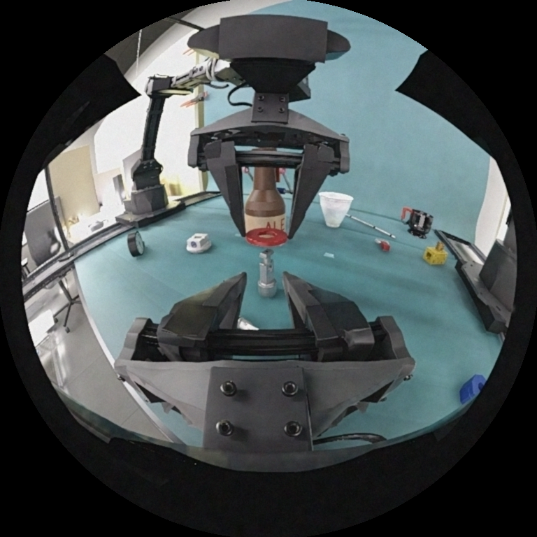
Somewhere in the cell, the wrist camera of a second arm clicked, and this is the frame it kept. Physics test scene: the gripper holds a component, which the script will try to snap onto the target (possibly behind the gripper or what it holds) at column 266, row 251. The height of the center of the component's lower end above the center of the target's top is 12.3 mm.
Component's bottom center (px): (266, 238)
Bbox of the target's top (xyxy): [259, 248, 273, 254]
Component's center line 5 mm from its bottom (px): (266, 233)
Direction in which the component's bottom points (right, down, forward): [-0.02, 0.86, 0.51]
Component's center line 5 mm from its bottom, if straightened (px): (266, 233)
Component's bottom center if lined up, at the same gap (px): (266, 240)
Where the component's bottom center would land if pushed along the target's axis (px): (266, 248)
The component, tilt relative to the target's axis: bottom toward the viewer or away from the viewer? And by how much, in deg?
Toward, 2 degrees
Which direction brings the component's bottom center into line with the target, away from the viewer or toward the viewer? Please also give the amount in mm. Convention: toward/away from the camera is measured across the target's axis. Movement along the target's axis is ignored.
Can't tell exactly from this view: somewhere between 13 mm toward and 2 mm toward. I'd look again from closer, or from another side.
